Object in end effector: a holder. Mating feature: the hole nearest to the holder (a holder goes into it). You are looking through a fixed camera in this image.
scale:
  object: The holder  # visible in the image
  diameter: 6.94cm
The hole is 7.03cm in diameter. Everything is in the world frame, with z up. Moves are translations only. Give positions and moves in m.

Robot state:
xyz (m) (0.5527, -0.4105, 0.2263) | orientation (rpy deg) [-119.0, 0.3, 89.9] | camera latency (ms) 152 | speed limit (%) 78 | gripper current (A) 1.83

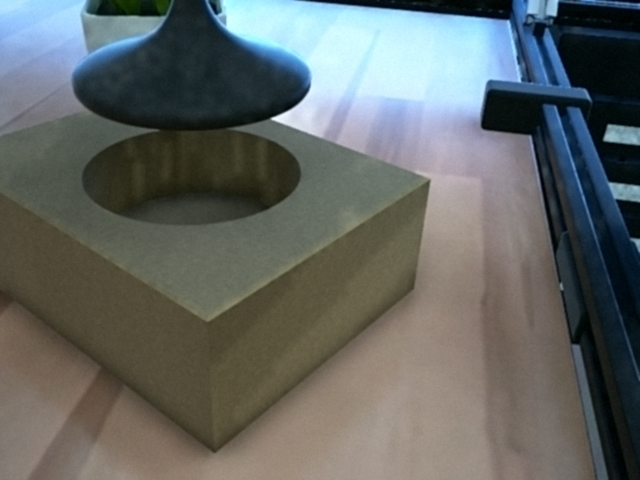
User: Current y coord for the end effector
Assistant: -0.4105
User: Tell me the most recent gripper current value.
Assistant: 1.83 A
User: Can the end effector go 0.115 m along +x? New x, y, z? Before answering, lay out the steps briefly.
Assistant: Now at (0.5527, -0.4105, 0.2263)
Move by (0.1150, 0.0000, 0.0000)
x: 0.5527 + 0.1150 = 0.6677
y: -0.4105 + 0.0000 = -0.4105
z: 0.2263 + 0.0000 = 0.2263
=> (0.6677, -0.4105, 0.2263)
